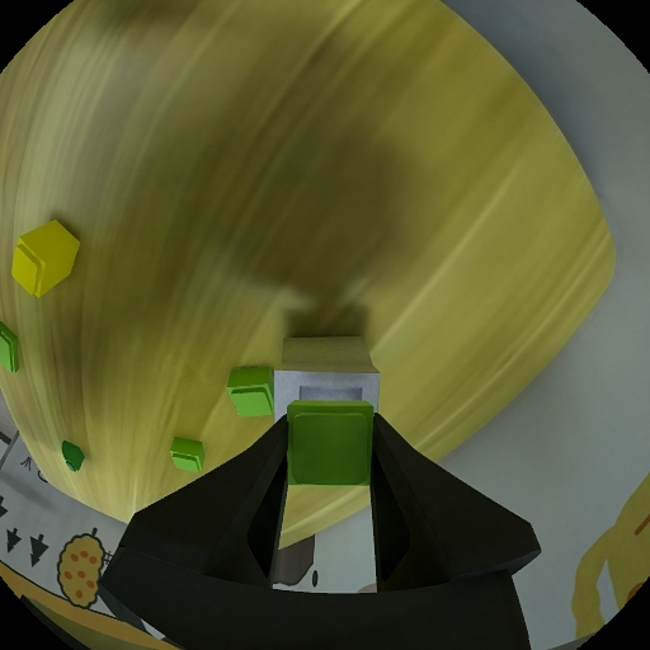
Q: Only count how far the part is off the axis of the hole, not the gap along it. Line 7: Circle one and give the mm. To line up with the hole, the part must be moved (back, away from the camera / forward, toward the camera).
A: Back, away from the camera, 2.0 mm

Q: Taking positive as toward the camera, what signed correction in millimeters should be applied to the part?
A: -2.0 mm

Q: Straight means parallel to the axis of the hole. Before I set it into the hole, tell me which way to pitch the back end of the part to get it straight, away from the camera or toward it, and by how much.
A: Away from the camera by 9.8°
